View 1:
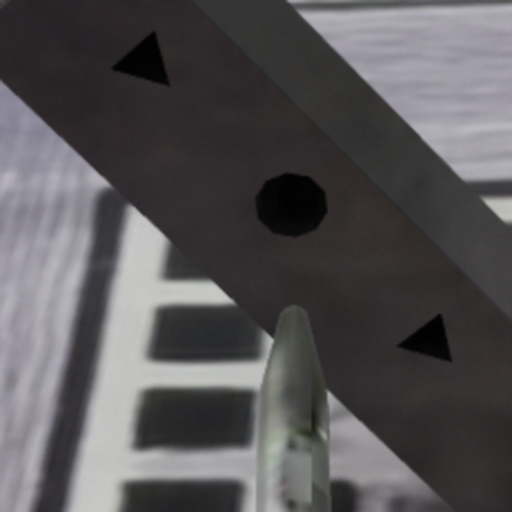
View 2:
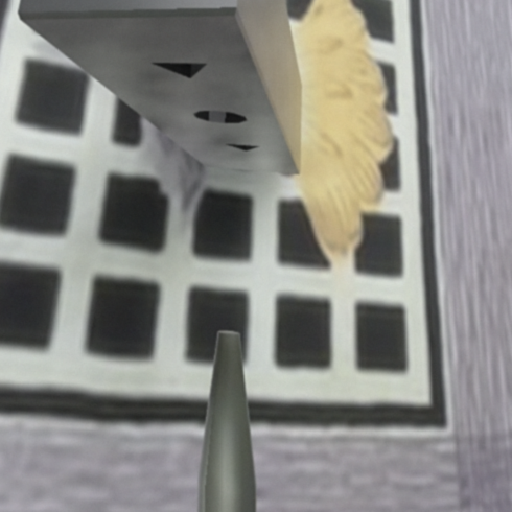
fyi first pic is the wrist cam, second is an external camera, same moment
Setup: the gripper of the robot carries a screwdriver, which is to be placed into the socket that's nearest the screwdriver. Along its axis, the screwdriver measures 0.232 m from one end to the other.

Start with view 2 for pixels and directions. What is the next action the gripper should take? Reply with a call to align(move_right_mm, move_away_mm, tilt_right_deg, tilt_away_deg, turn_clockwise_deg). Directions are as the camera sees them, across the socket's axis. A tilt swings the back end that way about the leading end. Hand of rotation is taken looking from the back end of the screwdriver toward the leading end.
align(-2.8, 1.3, -2, -1, 0)
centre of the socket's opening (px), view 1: (291, 205)
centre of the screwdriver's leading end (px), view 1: (293, 316)
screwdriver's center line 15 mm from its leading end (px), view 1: (291, 403)
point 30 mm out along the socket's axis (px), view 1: (273, 361)
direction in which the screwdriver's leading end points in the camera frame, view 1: [0.08, -0.60, 0.79]
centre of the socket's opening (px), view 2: (220, 117)
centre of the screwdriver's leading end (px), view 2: (229, 332)
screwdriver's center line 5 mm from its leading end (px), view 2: (227, 380)
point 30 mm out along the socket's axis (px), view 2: (203, 362)
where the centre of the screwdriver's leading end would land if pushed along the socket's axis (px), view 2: (240, 117)
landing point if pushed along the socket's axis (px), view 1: (308, 182)

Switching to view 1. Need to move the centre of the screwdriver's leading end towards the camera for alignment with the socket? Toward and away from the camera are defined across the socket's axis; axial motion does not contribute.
no

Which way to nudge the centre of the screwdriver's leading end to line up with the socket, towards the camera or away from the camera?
away

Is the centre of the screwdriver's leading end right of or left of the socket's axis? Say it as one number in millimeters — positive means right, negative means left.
+1.4

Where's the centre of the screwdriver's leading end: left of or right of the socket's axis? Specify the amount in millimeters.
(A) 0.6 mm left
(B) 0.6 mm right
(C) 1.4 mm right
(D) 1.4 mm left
C
